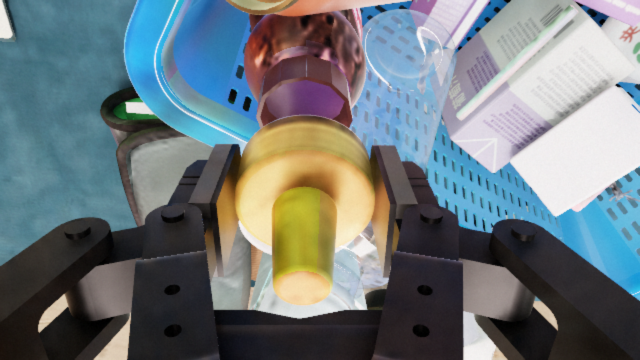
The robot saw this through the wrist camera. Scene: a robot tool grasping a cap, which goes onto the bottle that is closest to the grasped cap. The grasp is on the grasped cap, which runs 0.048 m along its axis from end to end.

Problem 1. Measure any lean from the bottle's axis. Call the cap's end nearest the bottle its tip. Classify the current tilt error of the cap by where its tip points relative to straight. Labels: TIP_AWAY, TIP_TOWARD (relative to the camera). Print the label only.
TIP_AWAY
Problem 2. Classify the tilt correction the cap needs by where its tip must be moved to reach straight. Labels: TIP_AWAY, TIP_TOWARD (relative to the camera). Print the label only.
TIP_TOWARD
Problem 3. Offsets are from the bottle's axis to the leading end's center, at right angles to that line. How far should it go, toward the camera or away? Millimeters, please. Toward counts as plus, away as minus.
-2.5 mm
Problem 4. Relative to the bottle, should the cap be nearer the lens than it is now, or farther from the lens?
Farther
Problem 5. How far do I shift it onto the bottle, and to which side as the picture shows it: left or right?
0.6 mm to the left
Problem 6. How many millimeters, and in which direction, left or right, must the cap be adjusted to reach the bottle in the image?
0.6 mm, left
